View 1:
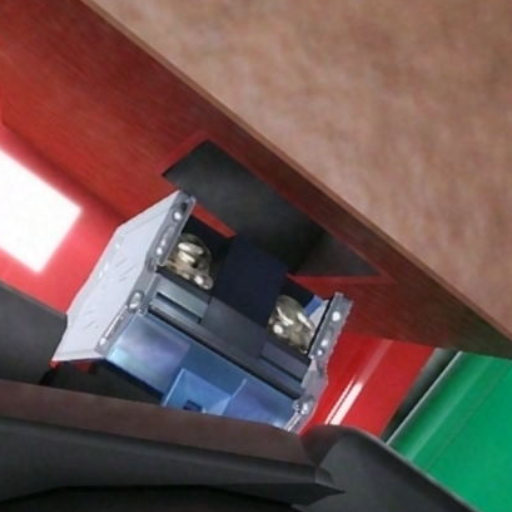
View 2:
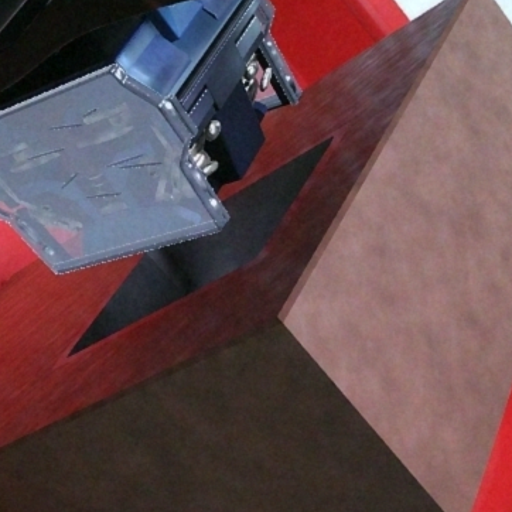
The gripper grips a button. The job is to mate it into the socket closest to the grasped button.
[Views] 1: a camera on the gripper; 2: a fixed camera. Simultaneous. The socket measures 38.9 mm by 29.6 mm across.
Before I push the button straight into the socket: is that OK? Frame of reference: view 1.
No. Tilt the button's rear end 8° to the left and 9° away from the viewer, pivoting on its leading end. Twist it 4° anticlockwise, as seen from its rear end. Shift the button 4 mm away from the viewer. Then guide it straight in.
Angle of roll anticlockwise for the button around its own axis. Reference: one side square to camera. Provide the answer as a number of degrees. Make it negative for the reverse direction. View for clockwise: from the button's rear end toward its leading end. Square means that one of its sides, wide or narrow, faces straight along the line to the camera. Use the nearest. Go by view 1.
-16
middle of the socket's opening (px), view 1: [257, 218]
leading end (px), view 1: [225, 261]
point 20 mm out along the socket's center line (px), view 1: [180, 326]
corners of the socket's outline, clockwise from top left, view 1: [159, 174], [207, 137], [385, 276], [292, 277]
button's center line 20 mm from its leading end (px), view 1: [163, 381]
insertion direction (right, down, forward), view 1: [0.58, -0.81, 0.04]
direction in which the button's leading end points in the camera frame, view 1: [0.46, -0.86, 0.20]
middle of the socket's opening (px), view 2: [198, 248]
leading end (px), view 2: [179, 185]
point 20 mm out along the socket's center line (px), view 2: [101, 136]
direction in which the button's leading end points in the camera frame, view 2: [0.53, 0.70, 0.47]
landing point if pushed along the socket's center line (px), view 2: [220, 233]
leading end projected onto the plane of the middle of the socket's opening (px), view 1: [260, 213]
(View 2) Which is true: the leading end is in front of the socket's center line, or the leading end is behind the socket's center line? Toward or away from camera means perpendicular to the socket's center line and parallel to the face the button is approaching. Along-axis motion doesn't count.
in front
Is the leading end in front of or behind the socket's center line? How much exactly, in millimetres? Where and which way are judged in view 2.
in front, 2 mm
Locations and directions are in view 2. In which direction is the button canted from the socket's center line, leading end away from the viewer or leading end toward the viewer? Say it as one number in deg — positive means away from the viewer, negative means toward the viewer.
11
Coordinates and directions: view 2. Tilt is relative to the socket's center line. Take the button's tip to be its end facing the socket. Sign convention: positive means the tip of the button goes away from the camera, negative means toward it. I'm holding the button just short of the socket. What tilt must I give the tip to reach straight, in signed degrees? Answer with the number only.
-11
